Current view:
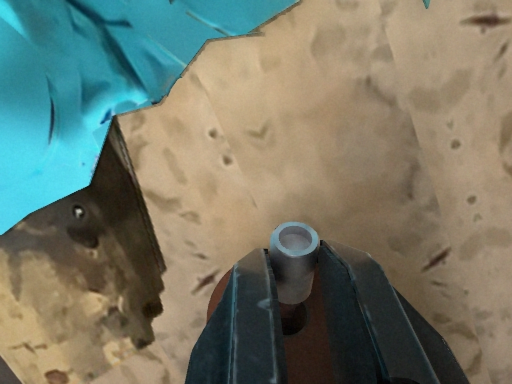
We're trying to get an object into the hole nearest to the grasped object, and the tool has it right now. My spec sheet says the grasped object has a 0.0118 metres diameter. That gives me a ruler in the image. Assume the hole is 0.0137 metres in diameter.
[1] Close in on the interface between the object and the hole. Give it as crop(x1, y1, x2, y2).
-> crop(150, 180, 350, 380)
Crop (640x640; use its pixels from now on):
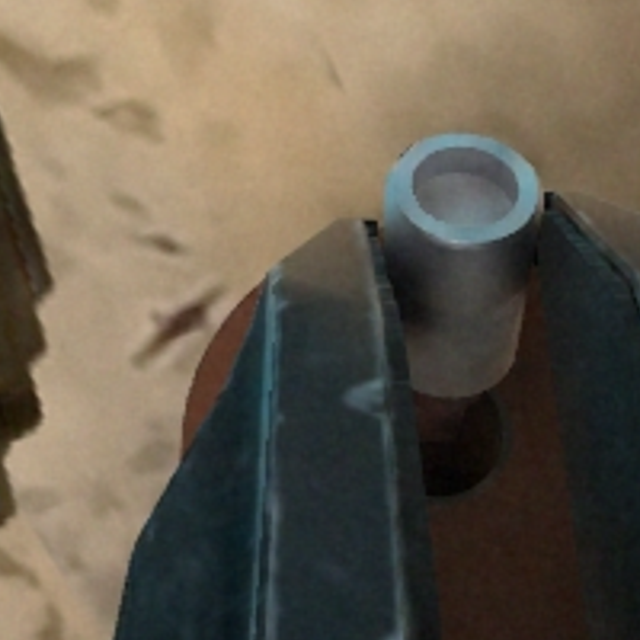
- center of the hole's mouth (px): x=433, y=429
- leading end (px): x=433, y=438
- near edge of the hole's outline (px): x=426, y=496
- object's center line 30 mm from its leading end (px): x=459, y=229
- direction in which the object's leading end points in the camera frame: [-0.02, 0.74, 0.67]
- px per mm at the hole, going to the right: 10.2
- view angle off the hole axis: 26.9 degrees
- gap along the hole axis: 6.3 mm
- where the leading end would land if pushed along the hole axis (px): x=430, y=469
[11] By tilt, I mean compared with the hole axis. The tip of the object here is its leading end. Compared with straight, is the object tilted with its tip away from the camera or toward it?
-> It's tilted with its tip toward the camera.
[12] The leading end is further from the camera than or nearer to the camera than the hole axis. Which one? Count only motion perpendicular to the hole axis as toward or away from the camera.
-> nearer
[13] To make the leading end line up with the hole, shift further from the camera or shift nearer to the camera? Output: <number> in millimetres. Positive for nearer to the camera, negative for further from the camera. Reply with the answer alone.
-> -4.1
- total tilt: 4.7 degrees
